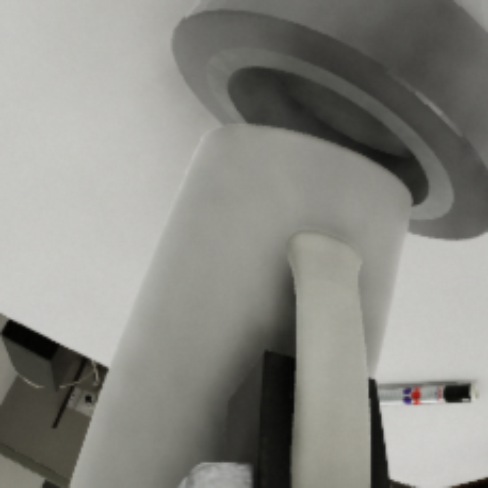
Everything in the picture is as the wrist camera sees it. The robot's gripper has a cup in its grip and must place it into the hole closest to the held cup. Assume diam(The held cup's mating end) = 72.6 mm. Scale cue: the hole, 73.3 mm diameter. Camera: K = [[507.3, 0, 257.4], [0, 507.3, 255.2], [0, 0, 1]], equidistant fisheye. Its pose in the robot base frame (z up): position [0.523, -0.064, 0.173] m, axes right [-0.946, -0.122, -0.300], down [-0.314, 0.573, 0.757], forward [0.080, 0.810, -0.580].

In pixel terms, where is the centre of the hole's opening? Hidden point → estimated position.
[324, 142]
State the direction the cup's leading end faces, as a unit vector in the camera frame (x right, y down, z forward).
[0.30, -0.95, 0.10]
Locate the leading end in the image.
[305, 173]
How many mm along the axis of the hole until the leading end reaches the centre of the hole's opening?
11 mm
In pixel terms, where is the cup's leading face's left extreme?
[201, 139]
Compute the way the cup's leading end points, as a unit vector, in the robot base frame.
[0.02, -0.50, -0.87]
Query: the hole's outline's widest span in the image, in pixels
231 px
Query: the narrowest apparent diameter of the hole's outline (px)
83 px
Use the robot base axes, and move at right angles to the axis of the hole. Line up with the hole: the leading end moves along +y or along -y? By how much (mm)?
-y, 3 mm
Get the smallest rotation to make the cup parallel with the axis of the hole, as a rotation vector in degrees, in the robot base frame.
[1, 12, -7]
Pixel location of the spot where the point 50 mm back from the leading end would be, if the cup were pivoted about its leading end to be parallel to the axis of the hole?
[222, 308]
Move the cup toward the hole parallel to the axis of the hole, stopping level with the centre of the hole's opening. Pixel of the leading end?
[322, 145]
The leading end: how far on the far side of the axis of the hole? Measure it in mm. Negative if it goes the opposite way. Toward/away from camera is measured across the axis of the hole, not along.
3
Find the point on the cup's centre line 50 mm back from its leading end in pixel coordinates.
[258, 324]
